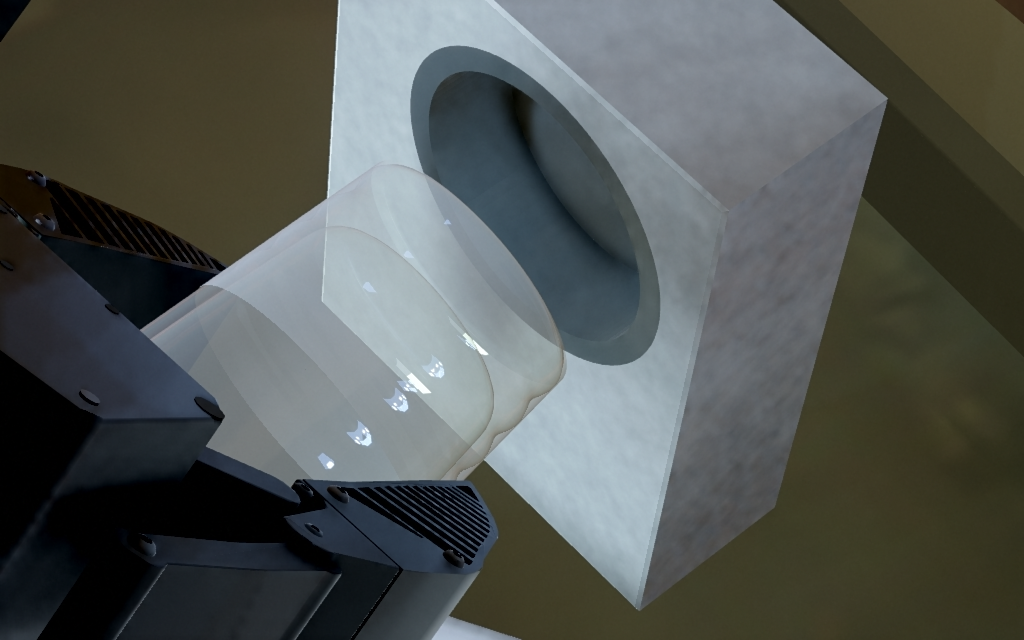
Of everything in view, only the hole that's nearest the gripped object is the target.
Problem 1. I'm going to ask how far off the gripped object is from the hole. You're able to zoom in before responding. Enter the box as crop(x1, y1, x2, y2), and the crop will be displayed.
crop(90, 0, 660, 570)
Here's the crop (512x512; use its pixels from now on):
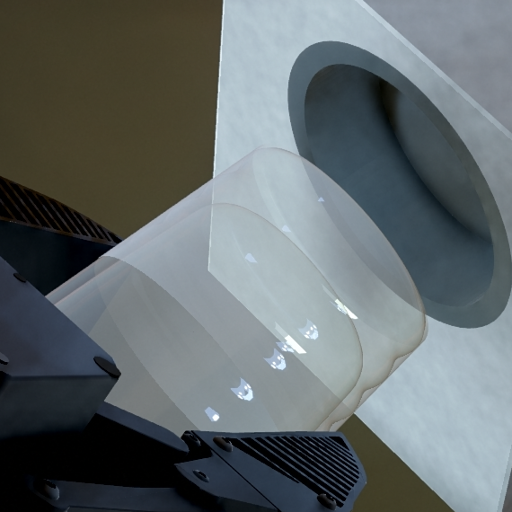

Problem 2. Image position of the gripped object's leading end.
(343,242)

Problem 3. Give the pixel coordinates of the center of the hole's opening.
(396,187)

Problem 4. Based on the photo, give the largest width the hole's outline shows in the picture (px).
279 px

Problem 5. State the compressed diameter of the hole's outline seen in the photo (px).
128 px

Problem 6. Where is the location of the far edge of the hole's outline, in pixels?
(346,222)

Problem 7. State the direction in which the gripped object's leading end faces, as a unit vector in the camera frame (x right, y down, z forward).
[0.72, -0.62, 0.31]

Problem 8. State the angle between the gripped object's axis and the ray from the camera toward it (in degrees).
72°

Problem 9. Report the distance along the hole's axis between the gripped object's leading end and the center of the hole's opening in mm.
15 mm

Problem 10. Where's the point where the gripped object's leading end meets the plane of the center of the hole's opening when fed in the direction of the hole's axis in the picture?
(399,204)

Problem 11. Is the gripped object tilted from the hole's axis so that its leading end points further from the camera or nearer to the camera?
nearer

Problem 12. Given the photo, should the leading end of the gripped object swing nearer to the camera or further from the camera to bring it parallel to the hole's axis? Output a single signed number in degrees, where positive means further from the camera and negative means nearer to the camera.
8

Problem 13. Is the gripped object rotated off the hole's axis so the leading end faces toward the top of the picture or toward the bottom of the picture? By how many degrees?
up, 6°

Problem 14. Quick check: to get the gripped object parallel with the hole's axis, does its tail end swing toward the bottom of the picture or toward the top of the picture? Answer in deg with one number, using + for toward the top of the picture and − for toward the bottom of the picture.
6

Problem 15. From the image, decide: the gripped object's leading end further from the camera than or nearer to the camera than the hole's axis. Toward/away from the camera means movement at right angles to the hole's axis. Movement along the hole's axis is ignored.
further

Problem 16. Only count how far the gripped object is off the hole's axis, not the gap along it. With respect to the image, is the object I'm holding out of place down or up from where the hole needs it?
down

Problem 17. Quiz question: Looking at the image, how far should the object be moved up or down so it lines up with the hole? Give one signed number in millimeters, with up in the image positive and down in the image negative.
+3 mm
